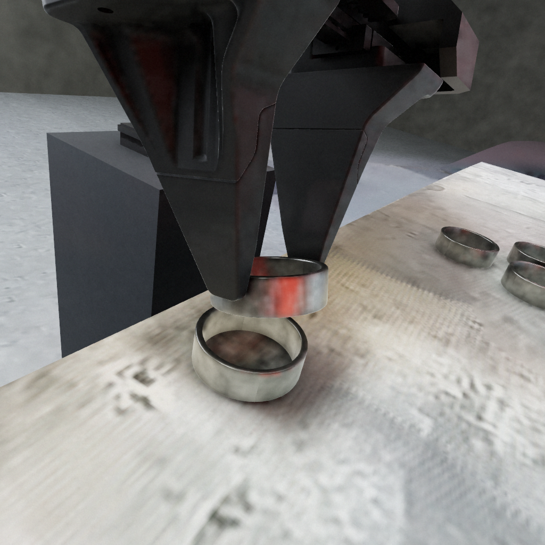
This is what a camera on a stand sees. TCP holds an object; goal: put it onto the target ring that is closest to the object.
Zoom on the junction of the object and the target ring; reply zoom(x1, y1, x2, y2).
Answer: zoom(160, 210, 380, 430)
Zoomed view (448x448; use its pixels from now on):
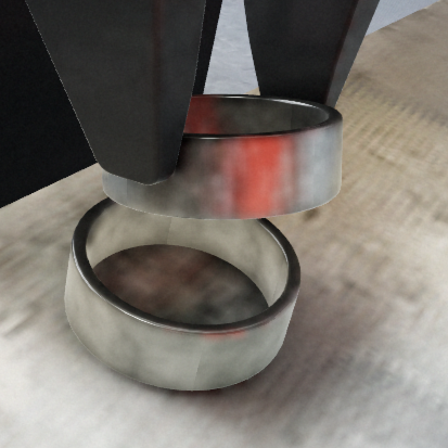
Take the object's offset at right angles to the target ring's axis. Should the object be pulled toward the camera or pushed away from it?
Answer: pulled
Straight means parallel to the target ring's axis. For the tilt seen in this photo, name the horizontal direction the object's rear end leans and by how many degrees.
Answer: Left, 12.4°
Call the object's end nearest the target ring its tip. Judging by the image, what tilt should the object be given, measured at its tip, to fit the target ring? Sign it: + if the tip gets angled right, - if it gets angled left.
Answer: -12.4°
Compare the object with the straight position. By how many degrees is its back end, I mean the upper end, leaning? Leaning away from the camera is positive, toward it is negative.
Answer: +17.1°
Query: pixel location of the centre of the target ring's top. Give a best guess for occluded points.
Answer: (188,250)
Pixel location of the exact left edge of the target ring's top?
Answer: (74,224)
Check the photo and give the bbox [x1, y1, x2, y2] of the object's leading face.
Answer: [102, 158, 341, 221]
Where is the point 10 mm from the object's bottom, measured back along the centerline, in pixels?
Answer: (221,124)
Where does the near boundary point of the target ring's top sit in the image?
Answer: (169,330)
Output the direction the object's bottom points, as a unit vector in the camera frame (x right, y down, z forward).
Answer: [0.00, 0.98, 0.19]
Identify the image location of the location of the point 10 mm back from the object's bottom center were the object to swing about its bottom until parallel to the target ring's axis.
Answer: (234,132)
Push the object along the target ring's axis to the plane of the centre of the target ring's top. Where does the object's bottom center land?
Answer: (208,241)
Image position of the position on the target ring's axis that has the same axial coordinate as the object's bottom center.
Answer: (201,193)
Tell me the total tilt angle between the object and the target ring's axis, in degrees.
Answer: 21.0
